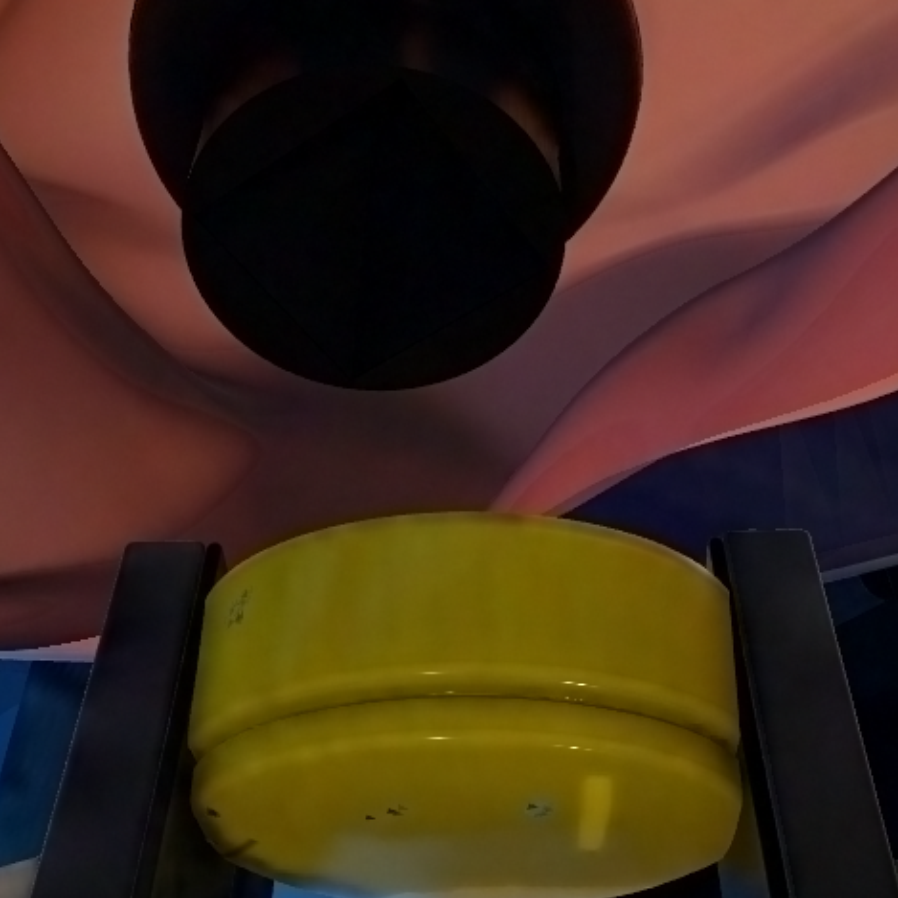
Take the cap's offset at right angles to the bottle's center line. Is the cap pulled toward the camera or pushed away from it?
pushed
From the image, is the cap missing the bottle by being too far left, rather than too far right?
No
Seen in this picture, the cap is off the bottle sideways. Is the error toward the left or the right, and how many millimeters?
Toward the right, 8.2 mm
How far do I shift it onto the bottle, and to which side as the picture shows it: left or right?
8.2 mm to the left
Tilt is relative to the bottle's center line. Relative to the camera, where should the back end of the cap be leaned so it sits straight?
Toward the camera
